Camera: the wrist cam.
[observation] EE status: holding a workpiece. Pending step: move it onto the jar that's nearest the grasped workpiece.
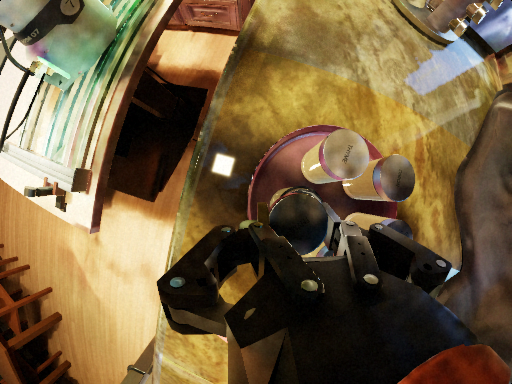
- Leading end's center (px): (295, 222)
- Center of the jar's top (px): (303, 212)
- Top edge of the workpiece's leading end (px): (295, 192)
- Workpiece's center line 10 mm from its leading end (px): (297, 224)
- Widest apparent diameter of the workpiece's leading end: 59 px
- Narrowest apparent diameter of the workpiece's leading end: 57 px
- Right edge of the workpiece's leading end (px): (323, 222)
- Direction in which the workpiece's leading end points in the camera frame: [-0.01, -0.01, 1.00]
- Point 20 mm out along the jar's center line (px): (309, 215)
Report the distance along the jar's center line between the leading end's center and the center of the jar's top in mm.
Hard to tell from nearly end-on: about 6 to 24 mm. A side view would help.
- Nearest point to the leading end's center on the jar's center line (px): (307, 214)
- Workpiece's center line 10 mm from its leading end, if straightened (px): (297, 224)
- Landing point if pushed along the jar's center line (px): (291, 220)
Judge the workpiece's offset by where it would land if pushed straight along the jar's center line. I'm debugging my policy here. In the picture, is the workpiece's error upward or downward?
Downward
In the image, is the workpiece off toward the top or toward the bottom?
Bottom
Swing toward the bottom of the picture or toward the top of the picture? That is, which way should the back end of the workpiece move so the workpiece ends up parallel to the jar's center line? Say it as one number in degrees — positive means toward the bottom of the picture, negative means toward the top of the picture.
-1
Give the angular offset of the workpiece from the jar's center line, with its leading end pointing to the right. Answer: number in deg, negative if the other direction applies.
0
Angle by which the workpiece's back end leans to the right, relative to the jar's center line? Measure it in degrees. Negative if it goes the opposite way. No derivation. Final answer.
0
